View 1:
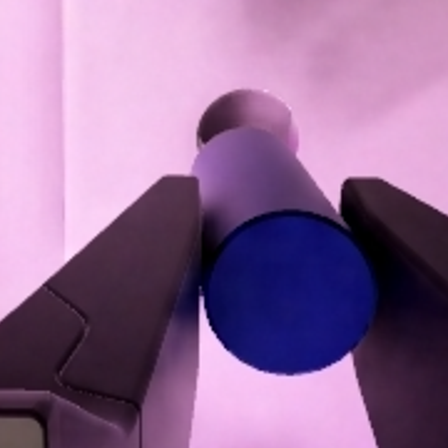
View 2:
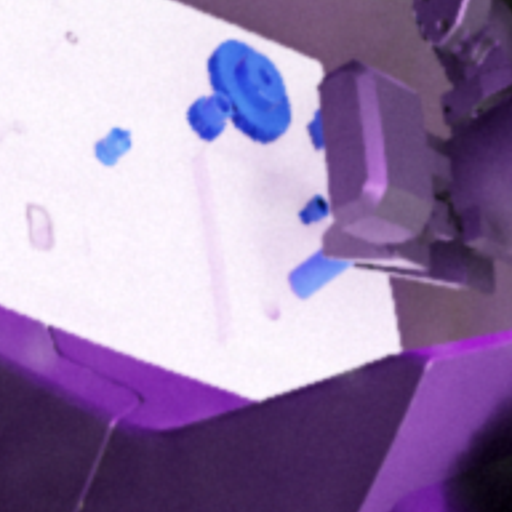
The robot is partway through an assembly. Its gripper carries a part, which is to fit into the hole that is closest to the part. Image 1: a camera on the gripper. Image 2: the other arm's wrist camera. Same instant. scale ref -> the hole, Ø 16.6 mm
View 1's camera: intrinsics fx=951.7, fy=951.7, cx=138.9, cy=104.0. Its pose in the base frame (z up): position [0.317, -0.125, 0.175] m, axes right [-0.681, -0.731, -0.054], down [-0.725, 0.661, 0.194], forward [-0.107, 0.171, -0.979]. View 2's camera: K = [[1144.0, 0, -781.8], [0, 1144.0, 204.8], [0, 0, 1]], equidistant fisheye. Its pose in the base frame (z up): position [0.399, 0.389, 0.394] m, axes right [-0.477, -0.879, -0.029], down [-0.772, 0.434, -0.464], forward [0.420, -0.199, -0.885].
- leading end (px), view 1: [245, 182]
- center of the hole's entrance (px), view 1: [247, 138]
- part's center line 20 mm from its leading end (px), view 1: [257, 217]
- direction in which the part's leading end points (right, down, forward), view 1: [0.04, -0.14, 0.99]
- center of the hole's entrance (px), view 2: [270, 303]
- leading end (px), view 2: [298, 285]
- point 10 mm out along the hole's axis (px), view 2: [283, 295]
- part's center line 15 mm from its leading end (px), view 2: [318, 270]
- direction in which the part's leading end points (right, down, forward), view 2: [0.00, 0.51, 0.86]
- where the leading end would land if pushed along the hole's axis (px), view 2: [268, 305]
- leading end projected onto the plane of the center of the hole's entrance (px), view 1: [237, 145]
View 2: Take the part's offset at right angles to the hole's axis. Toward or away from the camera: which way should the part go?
Away from the camera
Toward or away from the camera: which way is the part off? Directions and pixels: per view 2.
Toward the camera
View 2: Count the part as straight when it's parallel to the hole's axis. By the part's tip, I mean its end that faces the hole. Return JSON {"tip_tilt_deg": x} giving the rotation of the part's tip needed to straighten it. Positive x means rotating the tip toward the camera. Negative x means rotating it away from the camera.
{"tip_tilt_deg": -3}
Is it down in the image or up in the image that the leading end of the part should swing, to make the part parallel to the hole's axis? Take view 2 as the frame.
up
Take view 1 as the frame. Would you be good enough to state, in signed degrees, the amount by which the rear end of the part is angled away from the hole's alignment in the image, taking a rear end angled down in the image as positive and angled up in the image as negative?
-3°
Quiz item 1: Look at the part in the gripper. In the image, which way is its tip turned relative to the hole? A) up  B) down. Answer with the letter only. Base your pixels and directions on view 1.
B
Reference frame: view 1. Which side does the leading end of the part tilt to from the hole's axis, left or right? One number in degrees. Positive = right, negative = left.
-1
